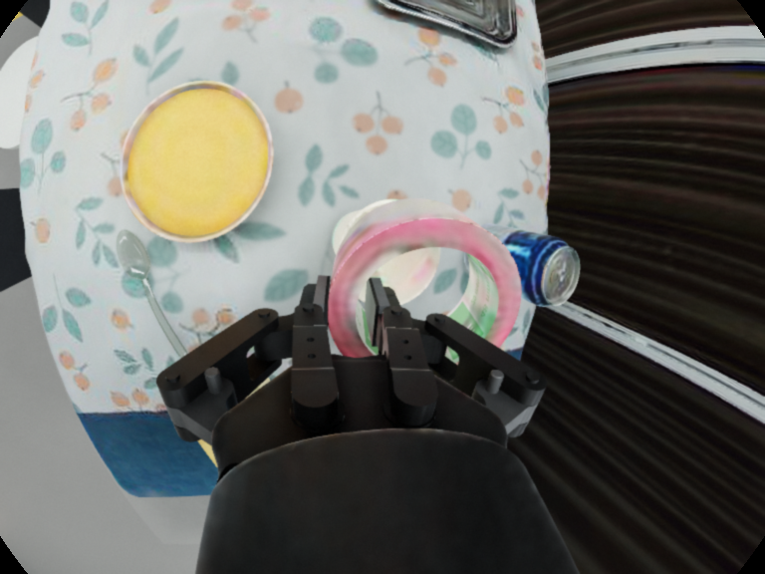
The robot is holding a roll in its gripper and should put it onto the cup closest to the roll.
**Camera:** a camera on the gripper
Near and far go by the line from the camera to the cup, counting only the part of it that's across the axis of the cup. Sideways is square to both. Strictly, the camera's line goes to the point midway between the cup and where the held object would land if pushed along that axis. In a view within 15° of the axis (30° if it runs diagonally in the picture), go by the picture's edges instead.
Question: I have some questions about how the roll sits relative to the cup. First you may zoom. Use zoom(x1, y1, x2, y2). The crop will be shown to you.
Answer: zoom(280, 160, 530, 410)
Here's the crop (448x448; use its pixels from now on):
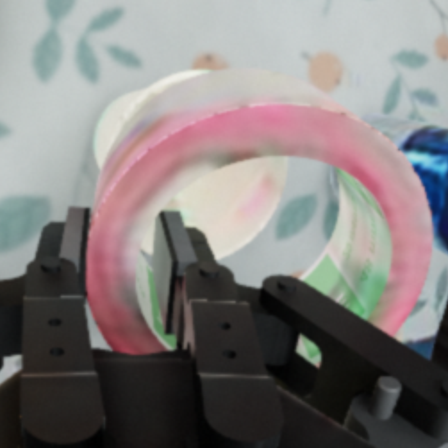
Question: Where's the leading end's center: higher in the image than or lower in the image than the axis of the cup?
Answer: Lower
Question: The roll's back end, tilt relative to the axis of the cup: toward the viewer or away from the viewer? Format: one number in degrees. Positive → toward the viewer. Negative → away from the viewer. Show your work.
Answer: Leading end at [239, 214]
30 mm back along its center line: [258, 255]
If it were straight, that would be at [281, 238]
The difference has a component of 9.7 px toward the viewer
At about 2.59 px/mm, that's 9.7 / 2.59 = 3.7 mm
Its back end leans asin(3.7 / 30) = 7° that way, so its leading end points away from the viewer
Answer: 7
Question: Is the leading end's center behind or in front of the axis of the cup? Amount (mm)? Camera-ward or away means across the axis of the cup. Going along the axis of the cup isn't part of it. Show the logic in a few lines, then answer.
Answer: Leading end at [239, 214], cup at [202, 170]
Gap along the axis ≈ 22.6 mm
Pushed straight on, it lands at [214, 199]
Its miss has a component of 24.1 px away from the viewer
Scale that way ≈ 2.29 px/mm
Offset = 24.1 / 2.29 = 10.5 mm
Answer: 10.5 mm behind
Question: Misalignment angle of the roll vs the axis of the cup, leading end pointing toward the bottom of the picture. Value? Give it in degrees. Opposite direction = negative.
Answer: -15
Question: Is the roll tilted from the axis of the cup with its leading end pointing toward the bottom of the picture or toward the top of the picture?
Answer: Up
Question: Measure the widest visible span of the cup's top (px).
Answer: 199
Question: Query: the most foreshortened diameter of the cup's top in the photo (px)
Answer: 180
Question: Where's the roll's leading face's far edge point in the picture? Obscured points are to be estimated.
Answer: [343, 275]
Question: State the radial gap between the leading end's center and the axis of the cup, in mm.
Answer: 13.2
